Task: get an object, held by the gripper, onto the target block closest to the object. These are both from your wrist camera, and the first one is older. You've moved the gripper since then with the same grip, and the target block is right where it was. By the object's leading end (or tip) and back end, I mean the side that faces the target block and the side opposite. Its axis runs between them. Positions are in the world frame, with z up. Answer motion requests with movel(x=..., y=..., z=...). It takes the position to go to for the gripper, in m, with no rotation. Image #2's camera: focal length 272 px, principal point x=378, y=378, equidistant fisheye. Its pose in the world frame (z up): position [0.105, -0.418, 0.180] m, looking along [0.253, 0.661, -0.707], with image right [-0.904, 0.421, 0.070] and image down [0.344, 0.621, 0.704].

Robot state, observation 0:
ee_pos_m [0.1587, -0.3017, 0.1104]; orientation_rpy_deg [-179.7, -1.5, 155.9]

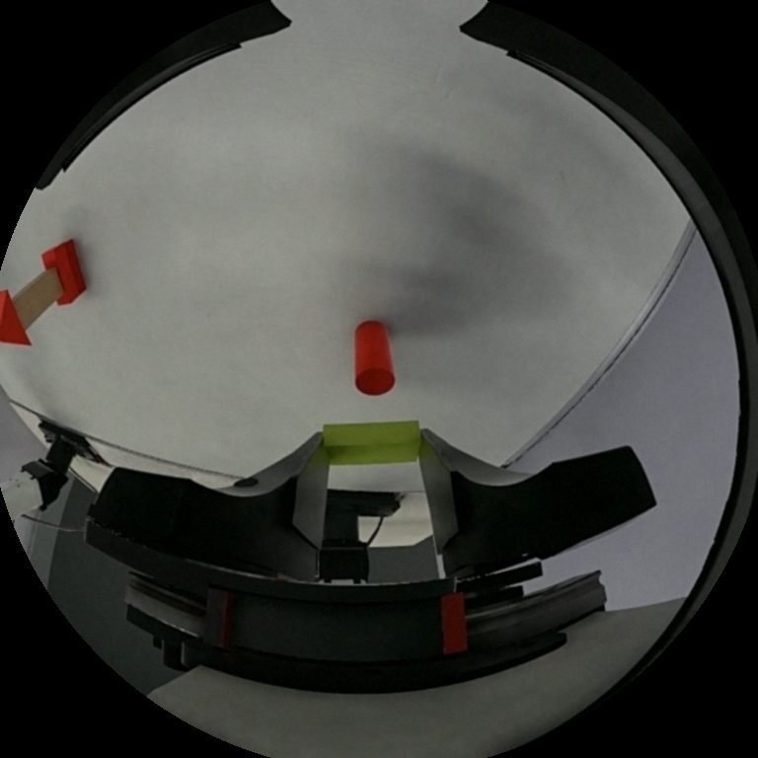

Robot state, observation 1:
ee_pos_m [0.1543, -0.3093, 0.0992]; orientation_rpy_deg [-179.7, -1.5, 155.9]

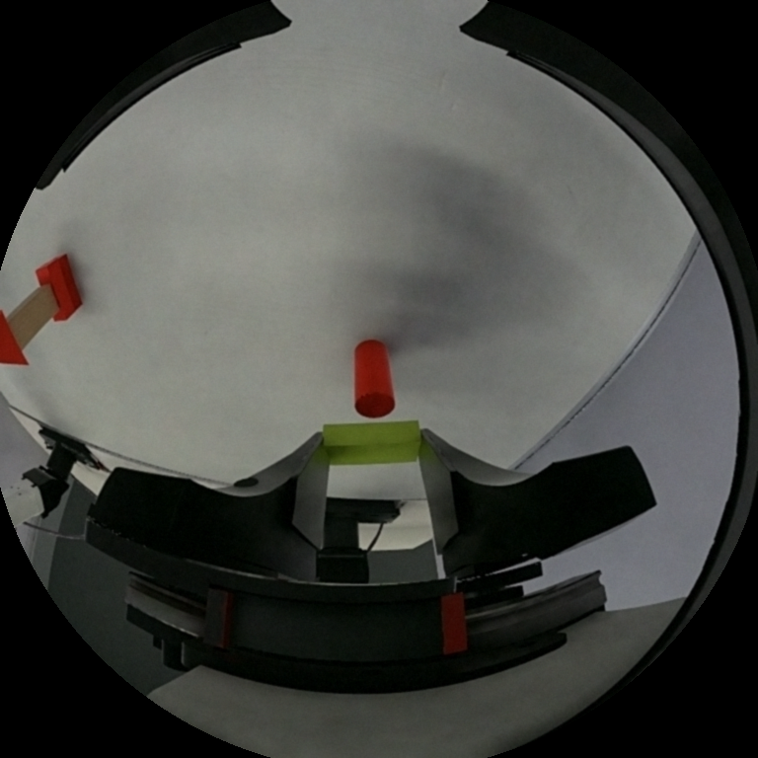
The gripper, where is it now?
[0.1543, -0.3093, 0.0992]

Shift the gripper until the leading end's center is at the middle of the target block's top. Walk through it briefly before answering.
Now at [0.1543, -0.3093, 0.0992]
Move by [-0.0036, -0.0004, -0.0185]
x: 0.1543 - 0.0036 = 0.1507
y: -0.3093 - 0.0004 = -0.3097
z: 0.0992 - 0.0185 = 0.0807
So: movel(x=0.1507, y=-0.3097, z=0.0807)
